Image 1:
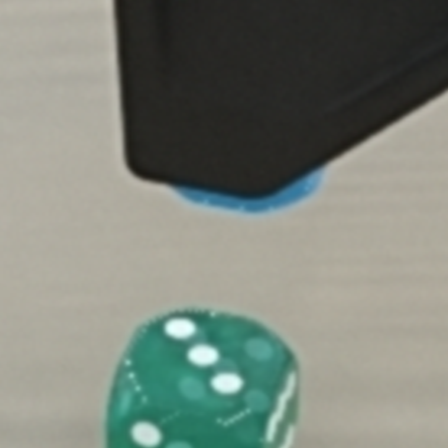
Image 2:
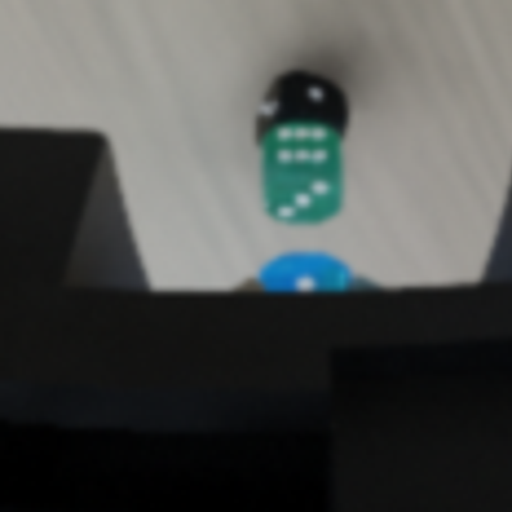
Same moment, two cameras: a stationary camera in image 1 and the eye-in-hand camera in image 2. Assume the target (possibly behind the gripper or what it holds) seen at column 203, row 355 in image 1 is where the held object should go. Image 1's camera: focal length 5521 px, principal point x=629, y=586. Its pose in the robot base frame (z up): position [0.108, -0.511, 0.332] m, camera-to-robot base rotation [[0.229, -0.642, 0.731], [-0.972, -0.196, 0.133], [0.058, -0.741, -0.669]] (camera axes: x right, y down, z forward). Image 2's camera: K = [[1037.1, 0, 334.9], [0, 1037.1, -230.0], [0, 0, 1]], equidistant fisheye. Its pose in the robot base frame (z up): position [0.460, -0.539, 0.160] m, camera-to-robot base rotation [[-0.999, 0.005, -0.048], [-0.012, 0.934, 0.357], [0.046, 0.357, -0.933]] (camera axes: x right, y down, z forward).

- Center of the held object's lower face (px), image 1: x=244, y=165
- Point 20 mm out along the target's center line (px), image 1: x=205, y=171
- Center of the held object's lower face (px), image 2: x=304, y=278
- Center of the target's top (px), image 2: x=303, y=200
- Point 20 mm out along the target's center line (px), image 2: x=305, y=285
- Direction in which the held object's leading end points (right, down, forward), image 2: [-0.04, -0.37, 0.93]
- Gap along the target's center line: 21.3 mm
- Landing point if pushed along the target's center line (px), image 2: x=301, y=186
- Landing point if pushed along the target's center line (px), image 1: x=242, y=361
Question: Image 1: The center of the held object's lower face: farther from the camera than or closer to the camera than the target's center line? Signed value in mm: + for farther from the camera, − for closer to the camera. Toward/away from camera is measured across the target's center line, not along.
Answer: -0.7
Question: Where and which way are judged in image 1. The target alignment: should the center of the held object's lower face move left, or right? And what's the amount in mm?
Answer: Left, 3.3 mm
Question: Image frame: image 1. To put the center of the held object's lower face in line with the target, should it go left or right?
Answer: Left
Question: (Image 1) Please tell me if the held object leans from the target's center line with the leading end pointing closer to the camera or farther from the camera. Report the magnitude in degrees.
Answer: 0°
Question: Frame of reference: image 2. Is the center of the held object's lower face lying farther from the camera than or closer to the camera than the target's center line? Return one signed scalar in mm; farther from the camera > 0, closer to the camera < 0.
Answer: -3.4
